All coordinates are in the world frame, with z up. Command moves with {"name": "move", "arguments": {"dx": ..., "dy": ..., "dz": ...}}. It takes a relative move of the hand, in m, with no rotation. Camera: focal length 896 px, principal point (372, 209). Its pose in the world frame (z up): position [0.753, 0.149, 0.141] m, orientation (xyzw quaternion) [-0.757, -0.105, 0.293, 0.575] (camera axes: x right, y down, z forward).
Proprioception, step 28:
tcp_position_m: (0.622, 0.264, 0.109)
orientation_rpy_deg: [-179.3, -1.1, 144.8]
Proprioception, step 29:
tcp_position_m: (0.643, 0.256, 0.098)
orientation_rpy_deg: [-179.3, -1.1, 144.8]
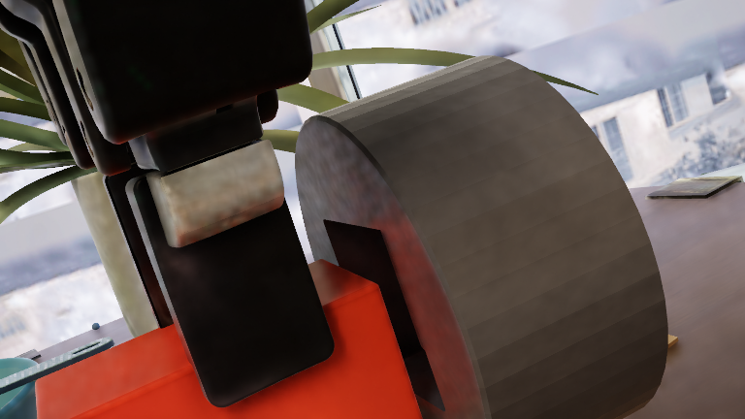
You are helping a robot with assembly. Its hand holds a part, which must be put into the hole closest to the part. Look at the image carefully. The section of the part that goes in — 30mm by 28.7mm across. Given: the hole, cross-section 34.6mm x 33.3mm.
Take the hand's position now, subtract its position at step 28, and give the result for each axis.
(0.021, -0.008, -0.011)
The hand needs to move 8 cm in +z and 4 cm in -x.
{"name": "move", "arguments": {"dx": -0.040, "dy": 0.000, "dz": 0.080}}
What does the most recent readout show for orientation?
[-179.3, -1.1, 144.8]
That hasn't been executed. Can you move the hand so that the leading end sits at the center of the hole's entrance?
{"name": "move", "arguments": {"dx": 0.002, "dy": 0.003, "dz": 0.005}}
